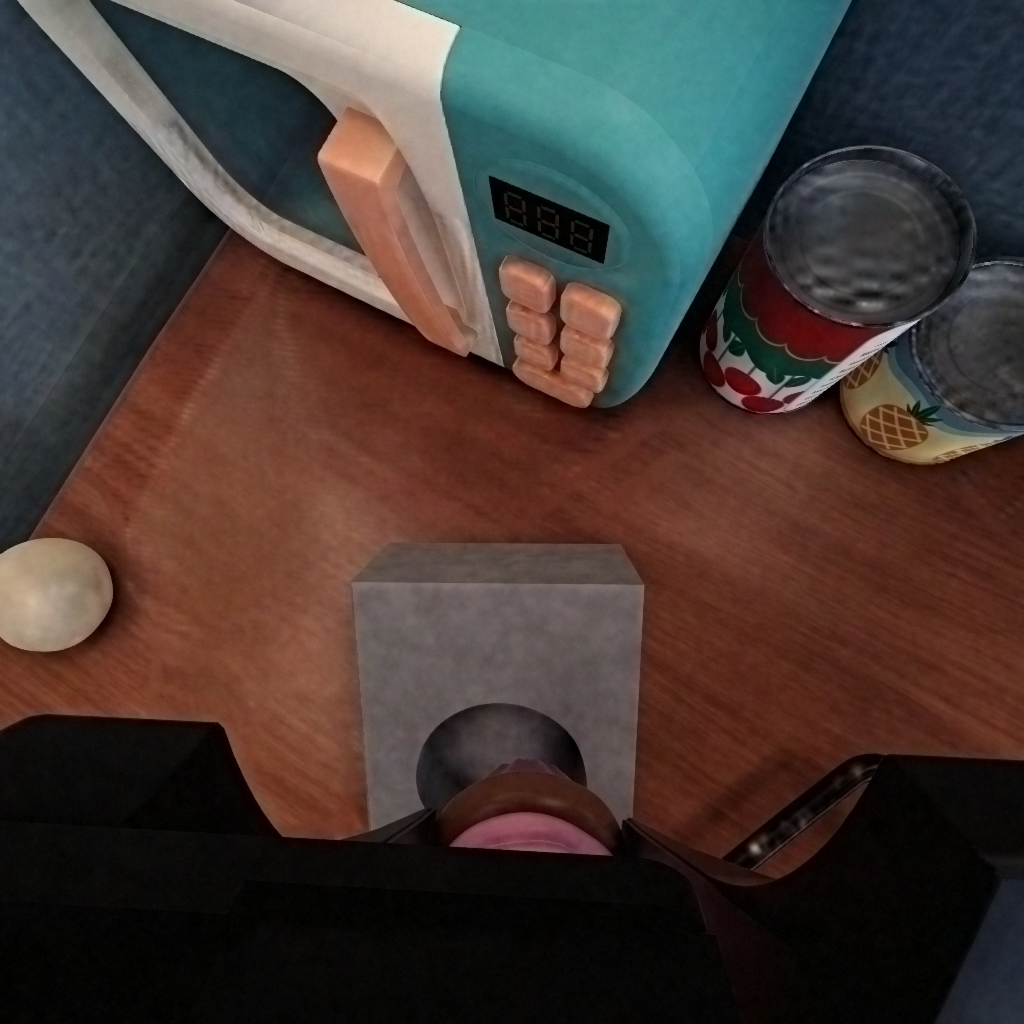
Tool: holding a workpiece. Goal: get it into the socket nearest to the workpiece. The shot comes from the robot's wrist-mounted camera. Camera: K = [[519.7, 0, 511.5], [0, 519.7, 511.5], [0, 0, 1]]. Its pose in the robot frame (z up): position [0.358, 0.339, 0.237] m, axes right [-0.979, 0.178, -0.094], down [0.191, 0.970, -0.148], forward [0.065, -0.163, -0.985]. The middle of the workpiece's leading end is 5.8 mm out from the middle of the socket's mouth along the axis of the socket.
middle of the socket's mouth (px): x=501, y=780
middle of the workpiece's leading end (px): x=527, y=794
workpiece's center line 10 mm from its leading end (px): x=527, y=821
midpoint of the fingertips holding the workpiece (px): x=526, y=827
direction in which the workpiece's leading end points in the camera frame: [0.03, -0.23, 0.97]
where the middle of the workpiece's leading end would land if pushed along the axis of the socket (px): x=528, y=780

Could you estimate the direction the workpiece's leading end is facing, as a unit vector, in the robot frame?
[-0.01, -0.37, -0.93]

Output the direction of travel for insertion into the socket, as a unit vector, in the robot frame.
[-0.02, -0.36, -0.93]
